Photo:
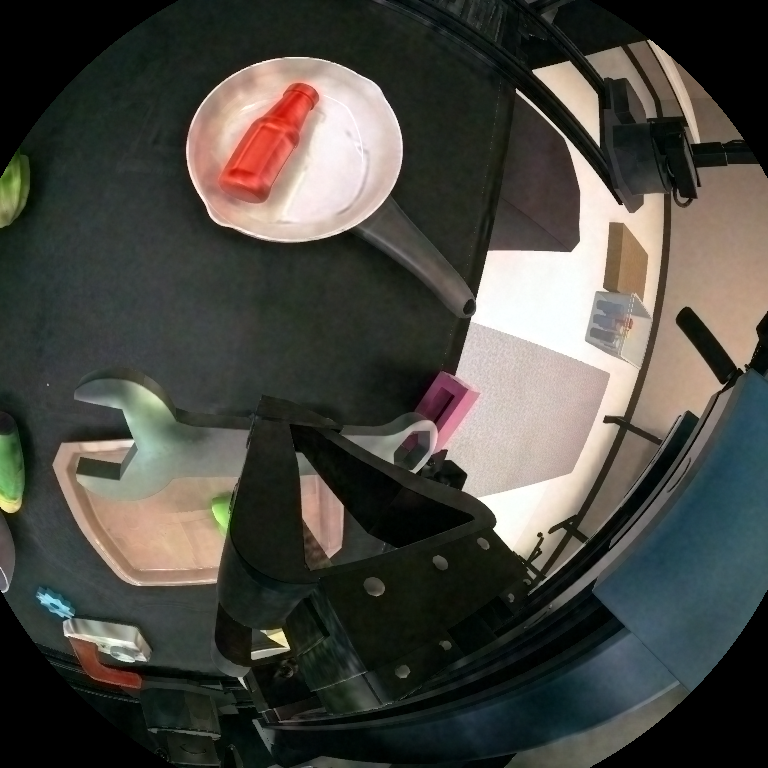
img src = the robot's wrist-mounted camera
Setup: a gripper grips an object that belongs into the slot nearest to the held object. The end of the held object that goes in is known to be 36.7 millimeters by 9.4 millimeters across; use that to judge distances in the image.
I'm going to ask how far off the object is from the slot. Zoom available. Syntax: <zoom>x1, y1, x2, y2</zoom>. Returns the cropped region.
<zoom>170, 330, 510, 670</zoom>
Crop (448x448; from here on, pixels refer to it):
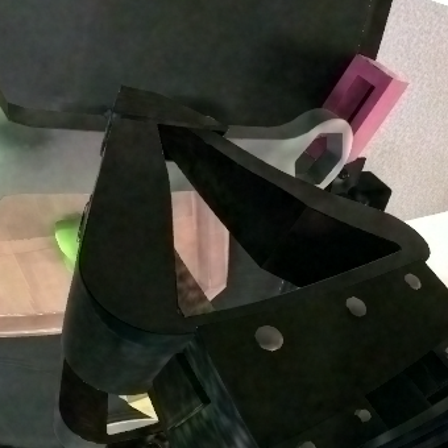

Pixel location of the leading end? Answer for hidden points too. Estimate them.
[340, 153]

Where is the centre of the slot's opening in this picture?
[343, 114]

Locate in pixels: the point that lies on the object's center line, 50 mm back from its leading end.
[250, 155]

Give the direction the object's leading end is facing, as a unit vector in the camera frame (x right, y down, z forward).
[0.71, 0.13, 0.69]

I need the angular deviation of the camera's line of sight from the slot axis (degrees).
19°

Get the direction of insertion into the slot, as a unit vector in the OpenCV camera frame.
[0.46, 0.08, 0.88]

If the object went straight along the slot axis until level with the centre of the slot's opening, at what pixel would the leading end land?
[348, 150]

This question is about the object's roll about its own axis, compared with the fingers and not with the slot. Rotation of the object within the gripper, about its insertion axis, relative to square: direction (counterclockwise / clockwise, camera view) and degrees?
counterclockwise, 10°

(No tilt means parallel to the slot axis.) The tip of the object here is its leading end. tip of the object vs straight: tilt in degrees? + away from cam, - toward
-16°

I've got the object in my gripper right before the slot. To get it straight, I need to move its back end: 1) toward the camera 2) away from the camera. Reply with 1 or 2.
1

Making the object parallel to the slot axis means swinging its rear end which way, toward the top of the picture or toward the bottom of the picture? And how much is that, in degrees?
down, 8°

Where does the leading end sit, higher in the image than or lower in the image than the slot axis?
lower

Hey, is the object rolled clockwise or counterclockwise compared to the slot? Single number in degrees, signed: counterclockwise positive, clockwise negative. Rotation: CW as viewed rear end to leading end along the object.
10
